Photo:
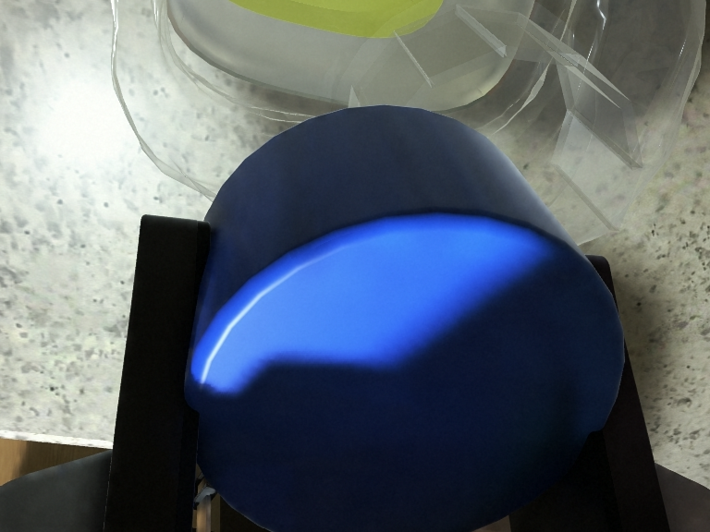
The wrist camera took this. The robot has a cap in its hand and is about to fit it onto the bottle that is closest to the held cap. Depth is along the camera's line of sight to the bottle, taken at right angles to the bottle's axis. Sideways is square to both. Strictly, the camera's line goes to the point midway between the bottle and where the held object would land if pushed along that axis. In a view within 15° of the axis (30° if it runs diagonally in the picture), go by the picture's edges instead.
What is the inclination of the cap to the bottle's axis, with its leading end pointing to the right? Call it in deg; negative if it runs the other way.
0
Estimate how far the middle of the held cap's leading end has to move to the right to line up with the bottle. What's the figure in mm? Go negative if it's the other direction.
+19
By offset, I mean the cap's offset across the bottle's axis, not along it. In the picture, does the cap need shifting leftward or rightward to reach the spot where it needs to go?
It needs shifting rightward.
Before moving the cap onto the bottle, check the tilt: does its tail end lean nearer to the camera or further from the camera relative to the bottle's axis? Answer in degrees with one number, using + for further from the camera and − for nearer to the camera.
+1
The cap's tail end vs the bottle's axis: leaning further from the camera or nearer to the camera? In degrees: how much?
1° further
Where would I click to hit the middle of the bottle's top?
[504, 189]
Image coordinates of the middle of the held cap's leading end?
[369, 265]
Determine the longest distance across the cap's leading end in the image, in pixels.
343
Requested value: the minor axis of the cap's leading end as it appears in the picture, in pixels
285
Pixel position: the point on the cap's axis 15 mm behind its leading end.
[392, 340]
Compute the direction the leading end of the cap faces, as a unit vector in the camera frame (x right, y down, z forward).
[-0.15, -0.53, 0.83]
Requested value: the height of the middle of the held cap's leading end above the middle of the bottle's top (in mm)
5
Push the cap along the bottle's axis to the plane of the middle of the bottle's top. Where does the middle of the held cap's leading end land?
[363, 243]
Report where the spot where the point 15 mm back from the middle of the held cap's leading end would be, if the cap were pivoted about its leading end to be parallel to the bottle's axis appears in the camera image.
[390, 338]
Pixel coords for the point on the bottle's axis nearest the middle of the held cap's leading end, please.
[518, 208]
